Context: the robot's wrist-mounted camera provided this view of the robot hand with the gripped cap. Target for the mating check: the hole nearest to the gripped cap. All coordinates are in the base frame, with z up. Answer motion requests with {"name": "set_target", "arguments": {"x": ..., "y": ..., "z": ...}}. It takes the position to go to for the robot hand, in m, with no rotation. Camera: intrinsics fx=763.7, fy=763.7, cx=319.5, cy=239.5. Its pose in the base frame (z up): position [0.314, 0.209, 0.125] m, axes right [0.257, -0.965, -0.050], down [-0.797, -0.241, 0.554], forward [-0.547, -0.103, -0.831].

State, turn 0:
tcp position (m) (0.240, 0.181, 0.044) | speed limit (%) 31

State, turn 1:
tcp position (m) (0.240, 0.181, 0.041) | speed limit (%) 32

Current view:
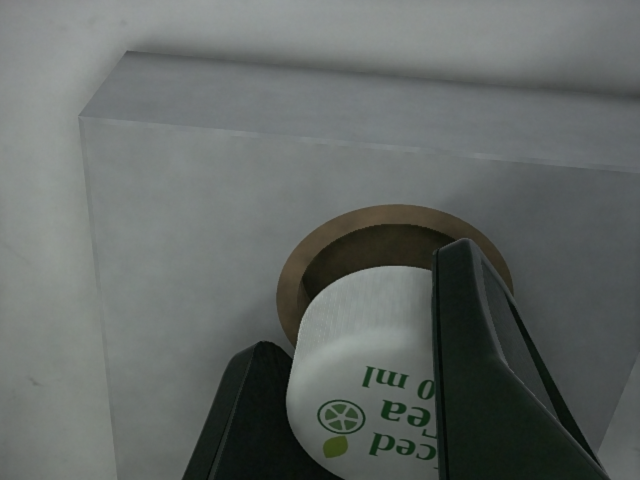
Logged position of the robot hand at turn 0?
(0.240, 0.181, 0.044)
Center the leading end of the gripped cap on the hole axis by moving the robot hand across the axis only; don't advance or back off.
{"name": "set_target", "arguments": {"x": 0.240, "y": 0.181, "z": 0.041}}
